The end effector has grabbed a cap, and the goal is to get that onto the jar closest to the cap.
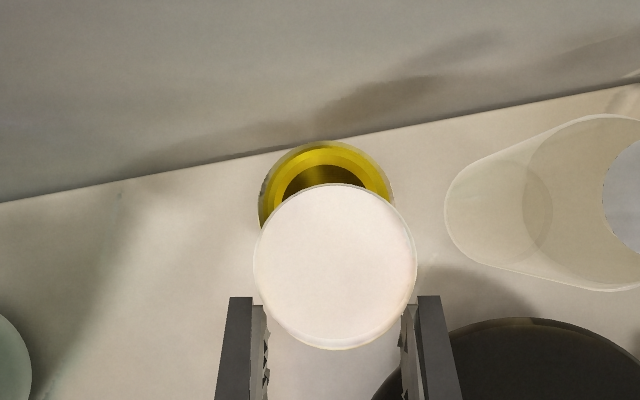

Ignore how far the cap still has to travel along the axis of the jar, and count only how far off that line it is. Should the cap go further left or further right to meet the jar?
left
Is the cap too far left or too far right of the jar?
right
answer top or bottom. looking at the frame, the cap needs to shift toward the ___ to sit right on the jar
top
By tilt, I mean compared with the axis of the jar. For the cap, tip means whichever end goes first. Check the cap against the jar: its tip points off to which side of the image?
Right
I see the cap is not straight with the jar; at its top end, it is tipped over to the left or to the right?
It is tipped to the left.
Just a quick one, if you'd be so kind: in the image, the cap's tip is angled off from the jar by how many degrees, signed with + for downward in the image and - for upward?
+14°
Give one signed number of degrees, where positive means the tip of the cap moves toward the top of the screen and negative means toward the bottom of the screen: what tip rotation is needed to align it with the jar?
14
